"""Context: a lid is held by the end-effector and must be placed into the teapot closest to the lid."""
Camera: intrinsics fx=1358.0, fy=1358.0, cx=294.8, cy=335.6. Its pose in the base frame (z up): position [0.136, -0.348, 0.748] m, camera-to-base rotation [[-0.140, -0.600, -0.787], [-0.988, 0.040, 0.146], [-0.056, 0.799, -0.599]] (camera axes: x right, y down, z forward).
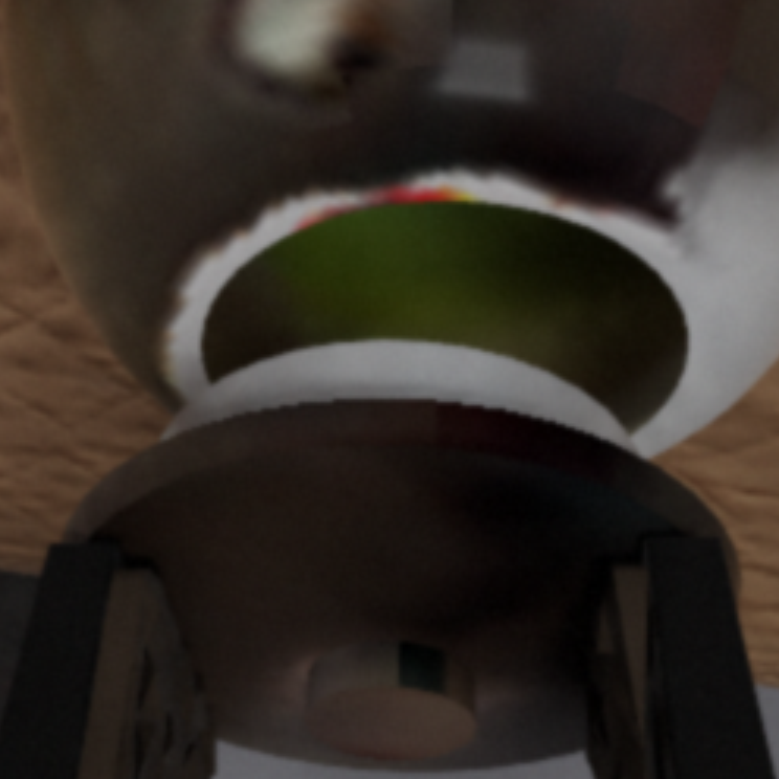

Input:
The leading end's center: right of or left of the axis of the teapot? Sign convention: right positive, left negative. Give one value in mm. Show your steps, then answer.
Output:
Leading end at (395, 497), teapot at (440, 363)
Gap along the axis ≈ 15.7 mm
Pushed straight in, it lands at (397, 325)
Its miss has a component of 43.1 px left
Scale that way ≈ 12.42 px/mm
Offset = 43.1 / 12.42 = 3.5 mm
=> -3.5
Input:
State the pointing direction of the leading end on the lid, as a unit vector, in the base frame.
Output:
[-0.06, 0.00, -1.00]
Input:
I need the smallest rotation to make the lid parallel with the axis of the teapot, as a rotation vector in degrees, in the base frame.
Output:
[0, -4, 0]
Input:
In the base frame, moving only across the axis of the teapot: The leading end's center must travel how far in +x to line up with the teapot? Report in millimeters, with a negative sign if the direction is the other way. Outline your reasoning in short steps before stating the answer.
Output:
Move right ≈ 3.5 mm, along [-0.07, -1.00, 0.00]
Move away from the camera ≈ 5.1 mm, along [-1.00, 0.07, 0.00]
x: 3.5 × -0.07 + 5.1 × -1.0 = -5.3 mm
=> -5.3
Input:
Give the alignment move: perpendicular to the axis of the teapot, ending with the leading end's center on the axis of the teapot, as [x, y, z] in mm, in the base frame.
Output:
[-5.4, -3.1, 0.0]
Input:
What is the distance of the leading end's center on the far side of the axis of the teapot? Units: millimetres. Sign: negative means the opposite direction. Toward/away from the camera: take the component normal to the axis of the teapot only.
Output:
-5.1
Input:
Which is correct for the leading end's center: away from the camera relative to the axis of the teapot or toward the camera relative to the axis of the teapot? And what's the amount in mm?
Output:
toward, 5.1 mm
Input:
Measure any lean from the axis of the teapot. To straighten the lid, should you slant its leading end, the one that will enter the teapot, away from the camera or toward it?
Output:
toward
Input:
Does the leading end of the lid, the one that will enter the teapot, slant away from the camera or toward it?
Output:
away
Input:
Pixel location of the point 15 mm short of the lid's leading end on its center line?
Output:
(390, 689)
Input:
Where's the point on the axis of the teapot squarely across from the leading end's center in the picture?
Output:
(442, 532)
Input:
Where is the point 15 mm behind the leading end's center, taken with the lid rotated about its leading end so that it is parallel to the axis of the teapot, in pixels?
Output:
(392, 695)
